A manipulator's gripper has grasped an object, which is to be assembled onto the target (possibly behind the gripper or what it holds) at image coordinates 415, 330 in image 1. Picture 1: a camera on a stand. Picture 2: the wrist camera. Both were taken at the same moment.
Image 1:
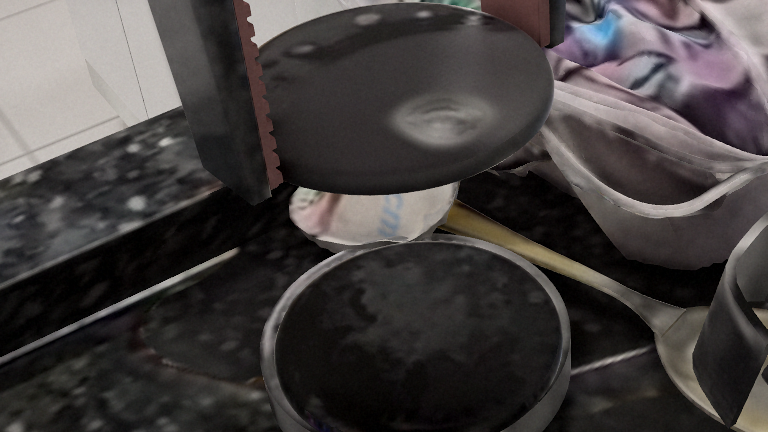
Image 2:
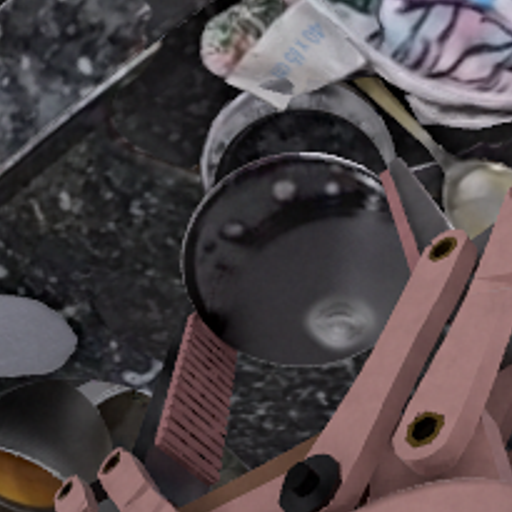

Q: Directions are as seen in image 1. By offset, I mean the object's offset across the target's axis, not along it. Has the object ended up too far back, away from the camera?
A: Yes
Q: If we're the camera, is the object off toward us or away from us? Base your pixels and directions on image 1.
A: away from us
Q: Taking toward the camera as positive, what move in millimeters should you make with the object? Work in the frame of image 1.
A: 6 mm
